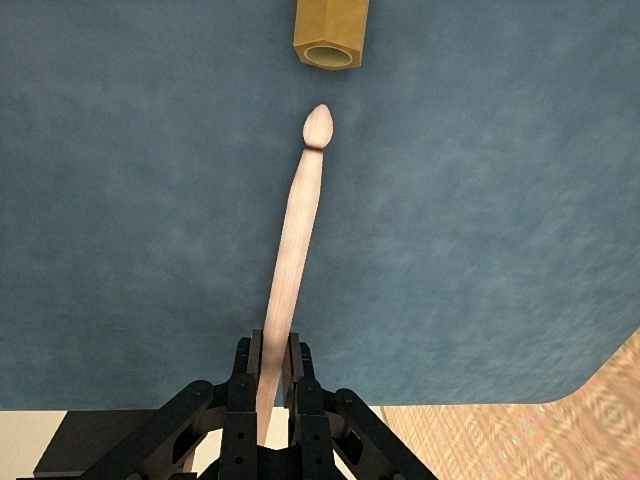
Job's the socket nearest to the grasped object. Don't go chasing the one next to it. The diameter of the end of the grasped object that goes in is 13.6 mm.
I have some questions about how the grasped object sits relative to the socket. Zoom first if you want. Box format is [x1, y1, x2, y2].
[230, 30, 430, 230]
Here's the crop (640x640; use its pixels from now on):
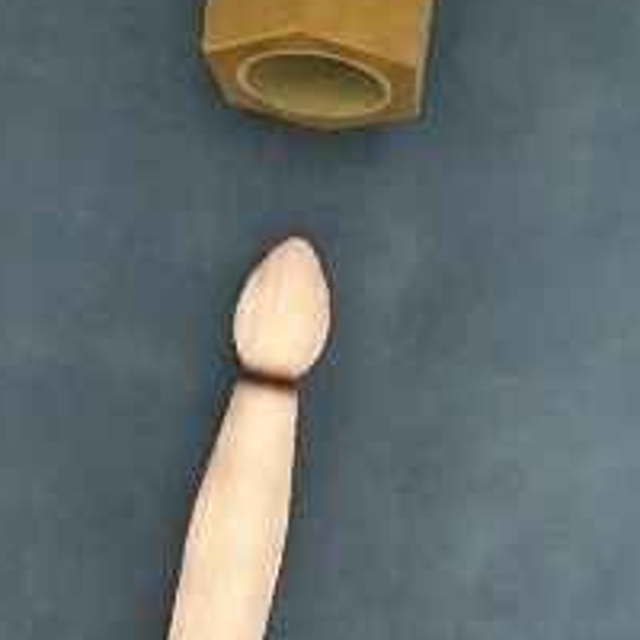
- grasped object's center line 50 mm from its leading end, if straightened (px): (258, 588)
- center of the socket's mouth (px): (314, 86)
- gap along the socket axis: 16.9 mm
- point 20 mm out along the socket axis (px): (295, 246)
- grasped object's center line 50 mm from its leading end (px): (232, 574)
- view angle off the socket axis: 69.4°
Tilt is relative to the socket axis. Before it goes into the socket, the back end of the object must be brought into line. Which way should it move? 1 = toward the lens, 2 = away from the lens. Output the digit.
1
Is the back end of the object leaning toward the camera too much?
No
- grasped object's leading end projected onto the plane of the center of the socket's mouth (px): (314, 108)
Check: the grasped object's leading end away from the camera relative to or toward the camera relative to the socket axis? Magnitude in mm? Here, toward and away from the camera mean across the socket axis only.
away, 7.6 mm
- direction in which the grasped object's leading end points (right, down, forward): [0.21, -0.92, -0.33]
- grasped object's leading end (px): (299, 237)
